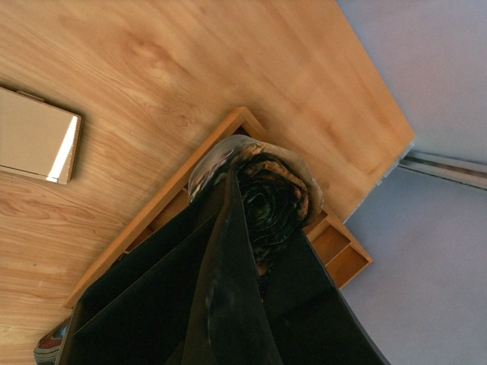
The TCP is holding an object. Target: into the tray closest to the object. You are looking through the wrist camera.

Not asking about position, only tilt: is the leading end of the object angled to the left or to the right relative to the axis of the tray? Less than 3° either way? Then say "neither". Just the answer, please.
neither
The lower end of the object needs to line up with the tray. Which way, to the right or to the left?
Right
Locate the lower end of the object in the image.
[237, 182]
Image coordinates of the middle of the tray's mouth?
[244, 181]
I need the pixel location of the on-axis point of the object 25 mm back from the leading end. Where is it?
[245, 193]
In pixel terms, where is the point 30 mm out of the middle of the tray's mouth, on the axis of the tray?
[254, 194]
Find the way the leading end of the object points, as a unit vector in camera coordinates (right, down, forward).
[-0.29, -0.36, 0.89]
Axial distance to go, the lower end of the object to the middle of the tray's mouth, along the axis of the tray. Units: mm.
3.1 mm
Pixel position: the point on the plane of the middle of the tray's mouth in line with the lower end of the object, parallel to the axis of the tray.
[236, 181]
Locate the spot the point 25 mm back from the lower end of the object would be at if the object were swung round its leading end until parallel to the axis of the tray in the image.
[245, 194]
